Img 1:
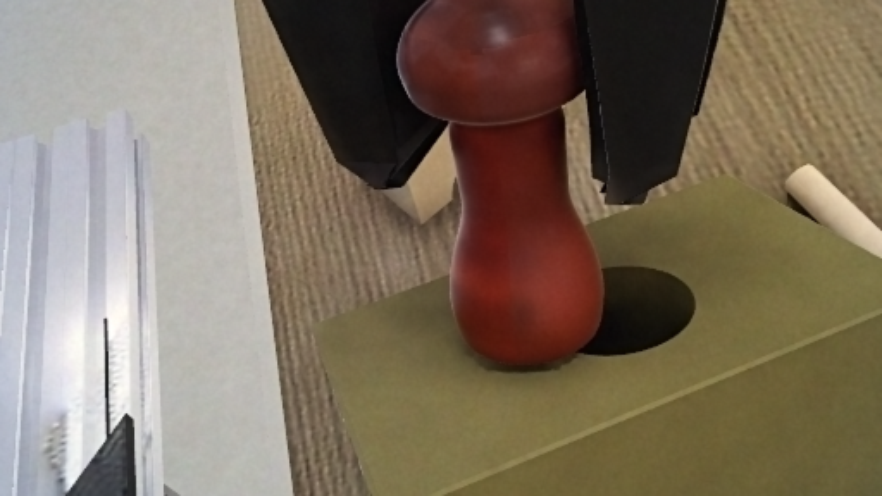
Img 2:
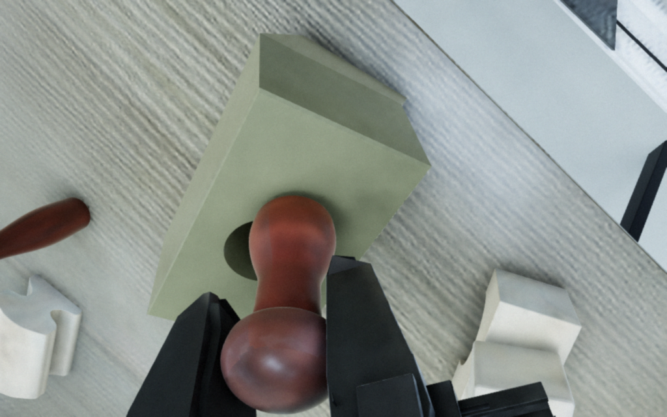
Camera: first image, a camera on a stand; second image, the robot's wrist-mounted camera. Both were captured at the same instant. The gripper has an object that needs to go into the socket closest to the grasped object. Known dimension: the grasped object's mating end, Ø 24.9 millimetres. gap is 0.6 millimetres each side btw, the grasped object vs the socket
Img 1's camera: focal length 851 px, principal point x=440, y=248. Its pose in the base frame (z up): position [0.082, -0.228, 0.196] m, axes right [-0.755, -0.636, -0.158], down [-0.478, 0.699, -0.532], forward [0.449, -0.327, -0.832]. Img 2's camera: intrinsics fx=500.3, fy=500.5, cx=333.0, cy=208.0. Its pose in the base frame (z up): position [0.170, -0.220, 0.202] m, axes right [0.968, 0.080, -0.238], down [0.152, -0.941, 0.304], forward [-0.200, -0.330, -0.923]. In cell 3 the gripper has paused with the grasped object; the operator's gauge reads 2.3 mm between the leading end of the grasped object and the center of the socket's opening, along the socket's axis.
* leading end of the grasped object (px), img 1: x=529, y=320
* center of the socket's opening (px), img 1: x=615, y=307
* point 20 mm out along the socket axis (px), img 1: x=600, y=204
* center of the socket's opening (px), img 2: x=266, y=251
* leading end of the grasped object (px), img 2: x=293, y=226
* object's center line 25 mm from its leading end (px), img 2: x=289, y=287
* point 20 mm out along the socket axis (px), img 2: x=266, y=299
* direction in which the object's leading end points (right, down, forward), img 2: [-0.02, -0.61, 0.79]
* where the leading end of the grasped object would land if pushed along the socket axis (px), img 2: x=293, y=221
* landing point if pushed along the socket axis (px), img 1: x=532, y=331
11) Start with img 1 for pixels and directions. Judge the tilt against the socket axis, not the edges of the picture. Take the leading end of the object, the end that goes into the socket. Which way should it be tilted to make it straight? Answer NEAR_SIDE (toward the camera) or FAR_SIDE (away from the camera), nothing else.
NEAR_SIDE
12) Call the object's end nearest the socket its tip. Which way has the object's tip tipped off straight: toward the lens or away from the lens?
Away from the lens, by 4°.
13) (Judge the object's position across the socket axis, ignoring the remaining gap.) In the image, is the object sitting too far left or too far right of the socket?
Left
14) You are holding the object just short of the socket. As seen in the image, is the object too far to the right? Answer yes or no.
No
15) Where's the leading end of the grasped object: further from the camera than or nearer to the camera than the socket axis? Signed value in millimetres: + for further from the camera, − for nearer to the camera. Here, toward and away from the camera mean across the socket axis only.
-3
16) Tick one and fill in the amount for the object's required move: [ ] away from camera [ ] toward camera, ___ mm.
Away from camera, 3 mm
